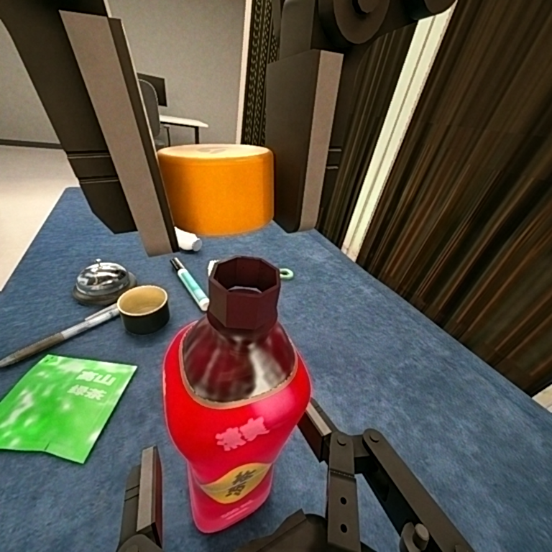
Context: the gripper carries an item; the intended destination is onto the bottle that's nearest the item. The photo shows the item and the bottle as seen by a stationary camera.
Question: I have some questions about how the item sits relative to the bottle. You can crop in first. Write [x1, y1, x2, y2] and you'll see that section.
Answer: [100, 50, 350, 300]
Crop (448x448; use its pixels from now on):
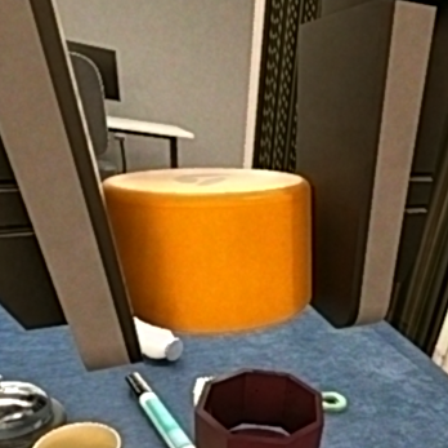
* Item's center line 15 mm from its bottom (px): (211, 199)
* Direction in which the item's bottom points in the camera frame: [-0.02, 0.82, 0.57]
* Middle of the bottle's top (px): (262, 401)
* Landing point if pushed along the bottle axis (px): (220, 383)

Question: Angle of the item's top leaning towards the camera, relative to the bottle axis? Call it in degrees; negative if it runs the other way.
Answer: -0.9
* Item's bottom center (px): (222, 296)
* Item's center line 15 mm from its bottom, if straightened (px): (224, 200)

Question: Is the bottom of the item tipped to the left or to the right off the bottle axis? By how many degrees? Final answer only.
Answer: Right, 7.4°

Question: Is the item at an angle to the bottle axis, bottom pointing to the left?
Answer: No

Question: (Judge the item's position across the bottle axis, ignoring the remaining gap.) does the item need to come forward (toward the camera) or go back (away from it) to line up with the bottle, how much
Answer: forward, 5 mm

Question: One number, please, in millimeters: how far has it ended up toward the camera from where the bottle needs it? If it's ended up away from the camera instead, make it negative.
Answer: -5 mm
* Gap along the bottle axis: 18 mm

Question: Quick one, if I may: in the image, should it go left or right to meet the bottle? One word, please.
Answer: right

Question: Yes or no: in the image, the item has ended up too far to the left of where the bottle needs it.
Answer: Yes
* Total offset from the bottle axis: 10 mm
